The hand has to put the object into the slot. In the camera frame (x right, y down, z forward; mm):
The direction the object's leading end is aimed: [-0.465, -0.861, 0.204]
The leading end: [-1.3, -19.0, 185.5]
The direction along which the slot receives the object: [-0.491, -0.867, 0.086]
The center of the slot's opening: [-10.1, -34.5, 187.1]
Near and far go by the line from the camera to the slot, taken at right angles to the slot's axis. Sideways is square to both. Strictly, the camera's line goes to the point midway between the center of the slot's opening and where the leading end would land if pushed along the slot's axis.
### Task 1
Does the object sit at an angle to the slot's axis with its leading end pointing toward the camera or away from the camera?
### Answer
away

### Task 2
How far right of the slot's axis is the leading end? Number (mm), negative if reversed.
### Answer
0.0

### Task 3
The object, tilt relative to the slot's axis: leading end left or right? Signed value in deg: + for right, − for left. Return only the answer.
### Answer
1
